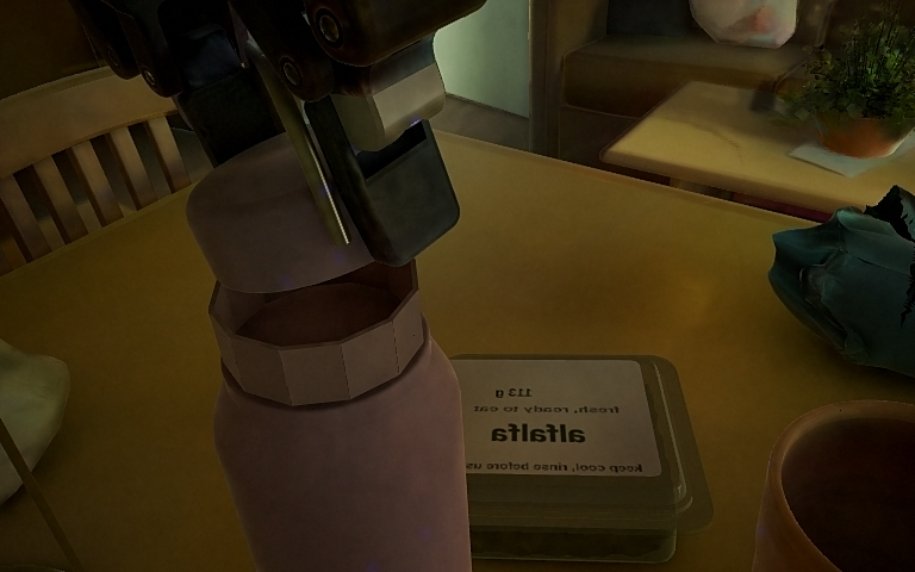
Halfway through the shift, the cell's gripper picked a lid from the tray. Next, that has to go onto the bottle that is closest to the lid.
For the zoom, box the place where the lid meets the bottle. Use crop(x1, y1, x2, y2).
crop(50, 80, 510, 540)
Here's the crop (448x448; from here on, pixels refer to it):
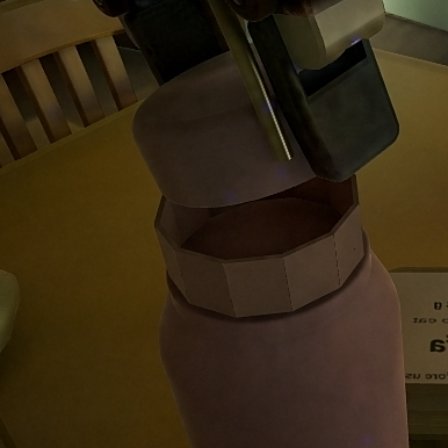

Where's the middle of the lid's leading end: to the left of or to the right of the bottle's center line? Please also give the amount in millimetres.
right, 6.0 mm

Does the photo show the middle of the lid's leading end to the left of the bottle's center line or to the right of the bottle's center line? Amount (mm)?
right, 6.0 mm

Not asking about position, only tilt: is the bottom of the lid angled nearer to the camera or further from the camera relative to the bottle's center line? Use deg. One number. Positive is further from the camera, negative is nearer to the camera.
-8

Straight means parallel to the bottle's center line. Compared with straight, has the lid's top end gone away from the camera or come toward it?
Away

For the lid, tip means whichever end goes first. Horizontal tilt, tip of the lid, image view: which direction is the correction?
Left

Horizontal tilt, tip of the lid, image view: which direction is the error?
Right

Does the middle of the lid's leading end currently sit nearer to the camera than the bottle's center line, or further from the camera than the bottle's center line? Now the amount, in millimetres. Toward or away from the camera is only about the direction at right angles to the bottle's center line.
further, 3.0 mm

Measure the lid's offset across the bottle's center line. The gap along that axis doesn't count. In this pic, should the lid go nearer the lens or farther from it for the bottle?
Nearer

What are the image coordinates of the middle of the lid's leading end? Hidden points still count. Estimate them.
(272, 143)

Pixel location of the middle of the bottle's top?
(258, 198)

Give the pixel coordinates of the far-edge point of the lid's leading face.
(267, 106)

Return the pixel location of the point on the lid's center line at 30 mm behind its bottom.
(226, 32)

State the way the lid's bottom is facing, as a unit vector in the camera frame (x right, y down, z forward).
[0.28, 0.83, 0.48]

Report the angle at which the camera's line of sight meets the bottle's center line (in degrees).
57°

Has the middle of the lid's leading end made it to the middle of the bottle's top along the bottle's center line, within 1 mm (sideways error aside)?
no

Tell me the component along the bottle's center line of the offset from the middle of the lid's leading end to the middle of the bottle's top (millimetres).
13.7 mm

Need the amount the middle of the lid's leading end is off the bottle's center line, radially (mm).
6.7 mm
